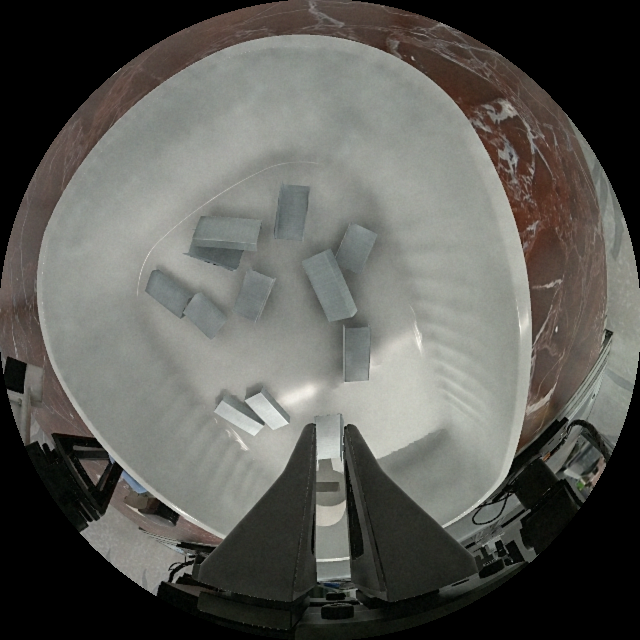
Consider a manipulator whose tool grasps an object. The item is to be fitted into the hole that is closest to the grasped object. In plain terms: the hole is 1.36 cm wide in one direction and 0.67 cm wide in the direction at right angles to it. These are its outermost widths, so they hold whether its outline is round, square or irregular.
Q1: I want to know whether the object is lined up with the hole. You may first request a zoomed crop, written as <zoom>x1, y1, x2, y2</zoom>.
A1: <zoom>260, 390, 390, 520</zoom>
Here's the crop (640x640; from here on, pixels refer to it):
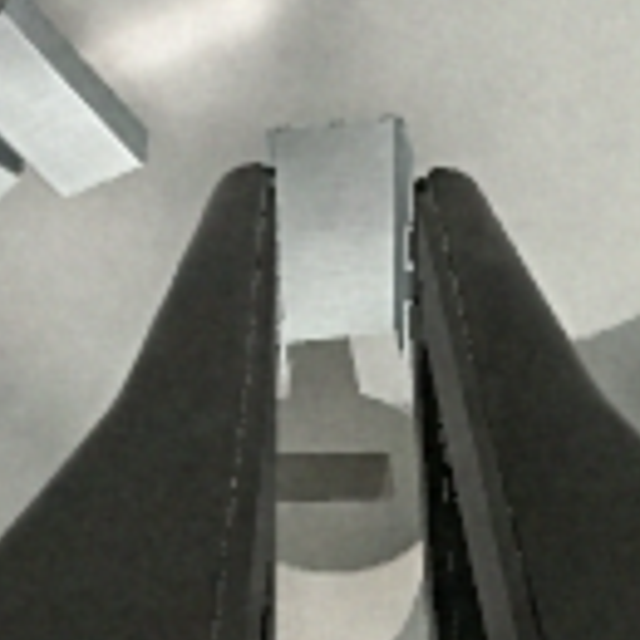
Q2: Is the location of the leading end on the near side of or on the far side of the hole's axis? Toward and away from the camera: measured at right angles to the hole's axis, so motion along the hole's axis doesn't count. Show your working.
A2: Leading end at (342, 353), hole at (331, 476)
Gap along the axis ≈ 15.8 mm
Pushed straight in, it lands at (331, 430)
Its miss has a component of 45.8 px to the far side
Scale that way ≈ 7.03 px/mm
Offset = 45.8 / 7.03 = 6.5 mm
So: Far side
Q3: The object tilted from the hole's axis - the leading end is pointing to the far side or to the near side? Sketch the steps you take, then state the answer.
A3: Leading end at (342, 353)
20 mm back along its center line: (338, 217)
If it were straight, that would be at (358, 230)
The difference has a component of 11.5 px to the far side
At about 7.41 px/mm, that's 11.5 / 7.41 = 1.6 mm
Its tail end leans asin(1.6 / 20) = 5° that way, so its leading end points to the near side
So: Near side
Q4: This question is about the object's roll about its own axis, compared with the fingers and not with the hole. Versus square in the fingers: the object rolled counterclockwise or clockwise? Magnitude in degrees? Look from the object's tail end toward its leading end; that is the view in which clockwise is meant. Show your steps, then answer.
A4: Across its leading end, its midline runs from (279, 360) to (403, 346)
Square in the fingers, that would run from (279, 355) to (404, 350)
So it's rolled about 6° counterclockwise
So: Counterclockwise, 6 degrees
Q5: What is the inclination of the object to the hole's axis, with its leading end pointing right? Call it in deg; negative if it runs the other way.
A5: 6
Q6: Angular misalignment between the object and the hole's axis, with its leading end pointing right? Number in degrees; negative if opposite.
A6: 6
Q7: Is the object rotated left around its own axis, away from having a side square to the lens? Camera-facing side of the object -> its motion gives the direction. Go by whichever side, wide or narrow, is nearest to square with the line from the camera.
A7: No
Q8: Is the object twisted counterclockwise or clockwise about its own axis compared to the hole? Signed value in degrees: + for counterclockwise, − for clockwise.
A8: 4
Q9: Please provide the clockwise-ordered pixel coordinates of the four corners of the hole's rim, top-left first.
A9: (268, 453), (390, 451), (395, 499), (269, 501)
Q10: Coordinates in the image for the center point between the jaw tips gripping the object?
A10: (339, 215)
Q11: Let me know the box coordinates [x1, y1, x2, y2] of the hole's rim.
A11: [268, 451, 395, 501]
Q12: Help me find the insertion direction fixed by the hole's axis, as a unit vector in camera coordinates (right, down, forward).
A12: [-0.05, 0.96, 0.28]
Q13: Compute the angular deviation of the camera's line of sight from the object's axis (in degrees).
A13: 42 degrees
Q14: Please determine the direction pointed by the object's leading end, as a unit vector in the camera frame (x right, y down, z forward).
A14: [0.04, 0.98, 0.20]
